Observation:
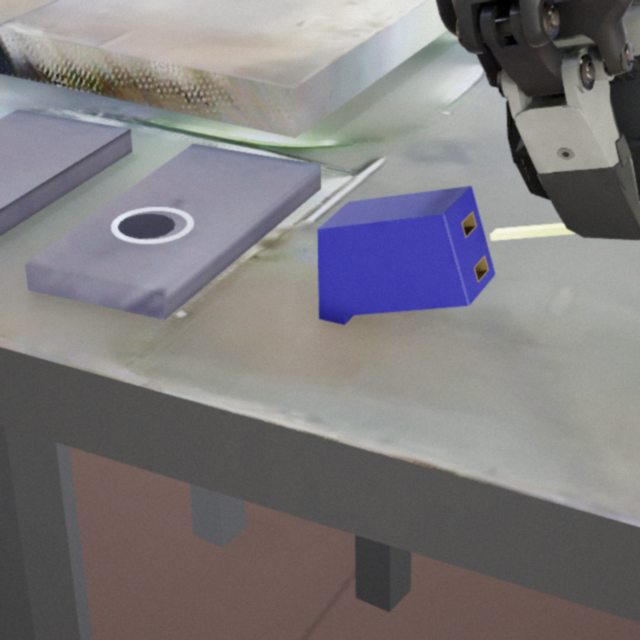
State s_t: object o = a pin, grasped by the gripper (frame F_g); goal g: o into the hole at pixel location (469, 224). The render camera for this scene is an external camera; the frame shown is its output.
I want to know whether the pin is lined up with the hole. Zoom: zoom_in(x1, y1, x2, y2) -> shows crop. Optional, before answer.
zoom_in(440, 180, 570, 310)
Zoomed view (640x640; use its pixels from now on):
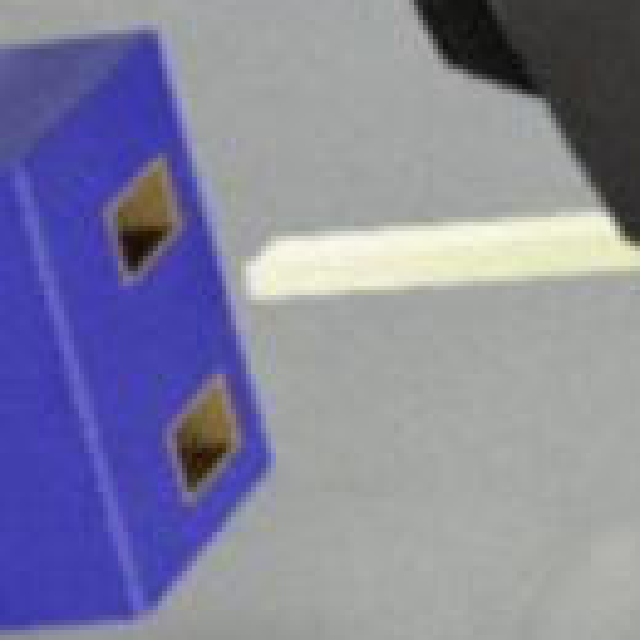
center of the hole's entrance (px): [144, 219]
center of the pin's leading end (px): [265, 269]
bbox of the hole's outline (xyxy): [110, 160, 177, 278]
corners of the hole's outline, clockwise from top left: [159, 160], [177, 225], [128, 278], [110, 212]
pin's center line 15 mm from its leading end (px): [507, 248]
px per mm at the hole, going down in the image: 17.6
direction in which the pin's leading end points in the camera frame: [-0.86, 0.05, 0.51]
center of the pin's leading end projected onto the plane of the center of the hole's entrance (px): [226, 273]
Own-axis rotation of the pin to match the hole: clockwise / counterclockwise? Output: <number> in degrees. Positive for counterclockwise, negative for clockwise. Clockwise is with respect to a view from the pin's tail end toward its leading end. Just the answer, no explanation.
+5
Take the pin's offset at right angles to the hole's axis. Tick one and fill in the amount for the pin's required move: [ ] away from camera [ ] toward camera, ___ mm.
Toward camera, 10 mm
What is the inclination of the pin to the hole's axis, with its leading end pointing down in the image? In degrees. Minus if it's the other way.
-1
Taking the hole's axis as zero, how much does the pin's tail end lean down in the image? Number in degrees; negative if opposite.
+1
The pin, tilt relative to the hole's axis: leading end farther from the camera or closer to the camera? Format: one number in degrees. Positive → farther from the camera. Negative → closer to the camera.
-1
